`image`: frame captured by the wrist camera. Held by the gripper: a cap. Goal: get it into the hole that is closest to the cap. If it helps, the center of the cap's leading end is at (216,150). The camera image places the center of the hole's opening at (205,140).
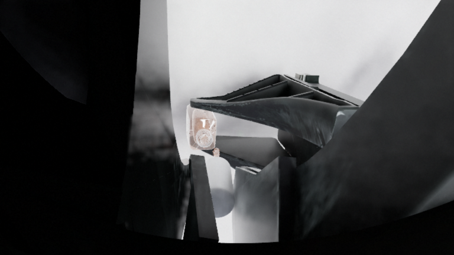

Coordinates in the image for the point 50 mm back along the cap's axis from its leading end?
(216,198)
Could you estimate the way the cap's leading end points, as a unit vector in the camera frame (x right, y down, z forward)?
[-0.04, -0.32, 0.95]
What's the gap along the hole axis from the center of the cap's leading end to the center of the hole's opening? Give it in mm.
21.3 mm
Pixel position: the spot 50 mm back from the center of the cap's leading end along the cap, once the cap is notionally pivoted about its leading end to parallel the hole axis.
(235,200)
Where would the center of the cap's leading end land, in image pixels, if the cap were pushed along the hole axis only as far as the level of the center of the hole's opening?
(211,137)
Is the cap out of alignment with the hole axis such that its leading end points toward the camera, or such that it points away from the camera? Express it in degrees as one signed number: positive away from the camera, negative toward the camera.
4.4
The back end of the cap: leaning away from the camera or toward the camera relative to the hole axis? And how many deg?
Toward, 4.4°
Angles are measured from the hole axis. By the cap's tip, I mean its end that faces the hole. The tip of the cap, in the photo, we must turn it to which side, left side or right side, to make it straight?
left
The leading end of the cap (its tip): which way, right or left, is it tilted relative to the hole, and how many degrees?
Right, 8.3°
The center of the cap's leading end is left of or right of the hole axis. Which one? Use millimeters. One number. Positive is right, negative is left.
4.7
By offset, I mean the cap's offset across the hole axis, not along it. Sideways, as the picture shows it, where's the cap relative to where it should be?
Too far right
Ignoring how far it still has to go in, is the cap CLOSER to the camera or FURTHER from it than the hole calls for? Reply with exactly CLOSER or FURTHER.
CLOSER
